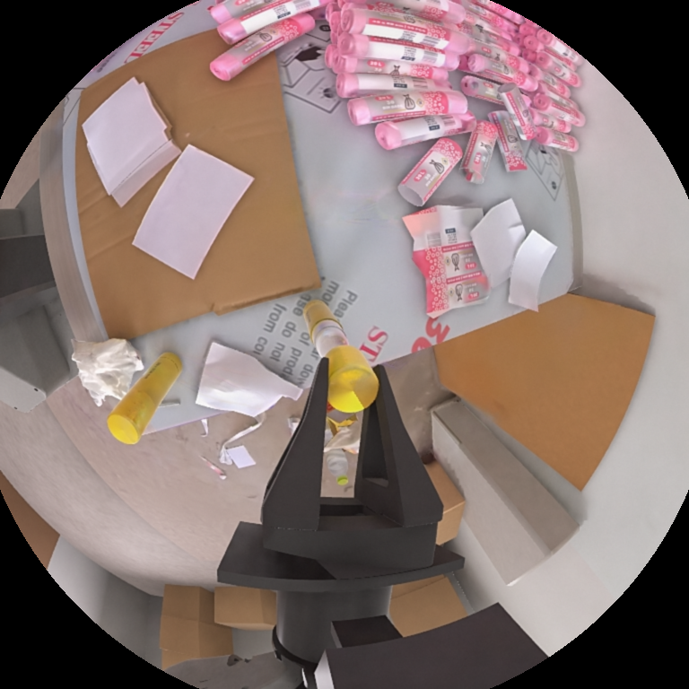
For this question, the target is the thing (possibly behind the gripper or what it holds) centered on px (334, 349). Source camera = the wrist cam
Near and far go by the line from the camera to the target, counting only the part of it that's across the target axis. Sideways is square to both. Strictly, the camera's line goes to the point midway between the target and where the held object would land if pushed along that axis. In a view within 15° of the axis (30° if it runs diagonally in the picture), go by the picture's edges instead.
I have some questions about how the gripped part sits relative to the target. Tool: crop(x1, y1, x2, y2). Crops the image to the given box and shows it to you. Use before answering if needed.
crop(290, 310, 390, 410)
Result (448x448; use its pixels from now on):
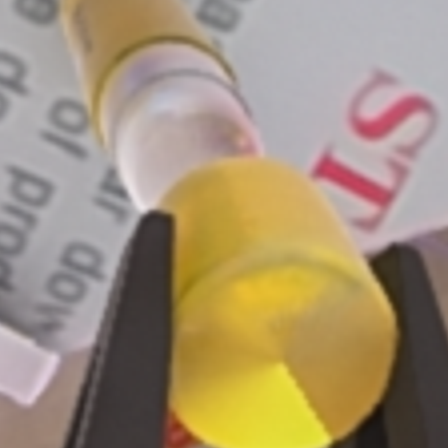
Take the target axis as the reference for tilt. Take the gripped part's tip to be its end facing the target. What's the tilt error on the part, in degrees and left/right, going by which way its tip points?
3° right
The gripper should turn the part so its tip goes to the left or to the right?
So the tip goes to the left.
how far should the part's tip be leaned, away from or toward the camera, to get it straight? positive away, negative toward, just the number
-4°
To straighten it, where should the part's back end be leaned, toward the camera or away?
It should be leaned away from the camera.
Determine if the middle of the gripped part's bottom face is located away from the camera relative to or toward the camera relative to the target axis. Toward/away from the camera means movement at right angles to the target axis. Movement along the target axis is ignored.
away
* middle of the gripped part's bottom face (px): [242, 252]
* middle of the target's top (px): [200, 177]
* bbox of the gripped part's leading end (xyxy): [142, 156, 340, 341]
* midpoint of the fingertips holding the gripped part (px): [269, 243]
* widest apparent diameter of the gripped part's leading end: 200 px
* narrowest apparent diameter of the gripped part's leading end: 181 px
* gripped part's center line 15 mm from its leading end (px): [261, 303]
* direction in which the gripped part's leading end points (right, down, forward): [-0.15, -0.32, 0.94]
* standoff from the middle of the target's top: 18 mm
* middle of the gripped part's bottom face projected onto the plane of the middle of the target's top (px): [214, 197]
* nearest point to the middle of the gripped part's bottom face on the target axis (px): [226, 230]
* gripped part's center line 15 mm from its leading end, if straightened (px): [270, 308]
